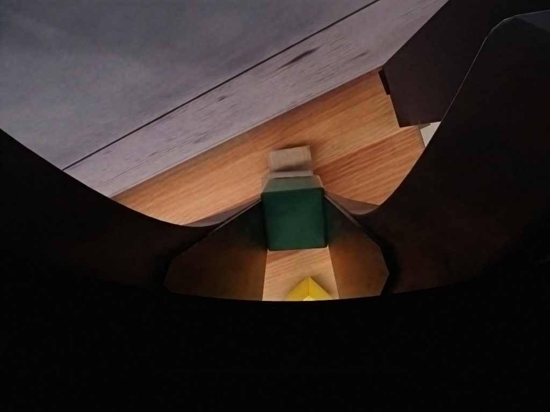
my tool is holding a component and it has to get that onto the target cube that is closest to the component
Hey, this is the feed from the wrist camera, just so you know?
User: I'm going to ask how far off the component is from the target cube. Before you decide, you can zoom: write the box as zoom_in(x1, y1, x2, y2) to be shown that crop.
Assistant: zoom_in(230, 140, 360, 270)
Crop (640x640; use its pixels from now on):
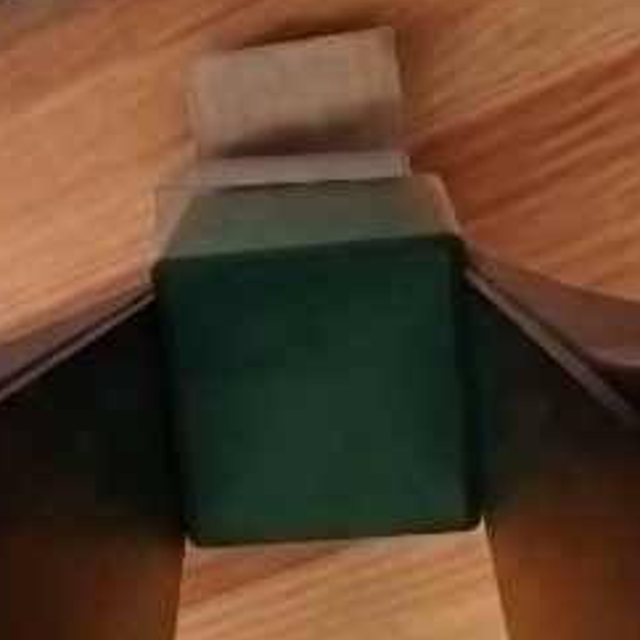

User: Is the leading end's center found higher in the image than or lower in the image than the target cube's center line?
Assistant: higher

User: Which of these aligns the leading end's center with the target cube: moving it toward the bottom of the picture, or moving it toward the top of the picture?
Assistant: down

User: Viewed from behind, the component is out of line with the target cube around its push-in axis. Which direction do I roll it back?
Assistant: Clockwise

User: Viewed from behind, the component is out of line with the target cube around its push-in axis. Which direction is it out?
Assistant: Counterclockwise

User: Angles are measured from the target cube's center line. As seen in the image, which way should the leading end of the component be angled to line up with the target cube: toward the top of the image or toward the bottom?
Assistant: bottom

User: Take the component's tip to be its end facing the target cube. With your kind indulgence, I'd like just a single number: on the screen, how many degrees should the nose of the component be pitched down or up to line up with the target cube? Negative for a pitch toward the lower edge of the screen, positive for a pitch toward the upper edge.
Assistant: -5°

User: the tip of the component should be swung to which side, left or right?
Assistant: right

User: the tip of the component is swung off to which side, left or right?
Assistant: left

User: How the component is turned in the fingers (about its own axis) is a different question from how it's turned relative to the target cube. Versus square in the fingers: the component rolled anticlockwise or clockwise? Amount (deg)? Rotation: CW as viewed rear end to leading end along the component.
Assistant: 0°
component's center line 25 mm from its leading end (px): (319, 391)
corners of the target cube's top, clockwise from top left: (151, 188), (400, 175), (408, 428), (170, 434)
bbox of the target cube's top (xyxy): [151, 175, 408, 434]
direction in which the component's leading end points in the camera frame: [0.08, -0.32, 0.94]
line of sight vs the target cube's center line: 14°

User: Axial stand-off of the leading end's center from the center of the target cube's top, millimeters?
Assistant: Can't tell exactly when looking along the axis: probably 0 to 9 mm. A side view would help.
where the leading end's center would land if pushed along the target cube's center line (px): (323, 301)
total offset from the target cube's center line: 5.0 mm
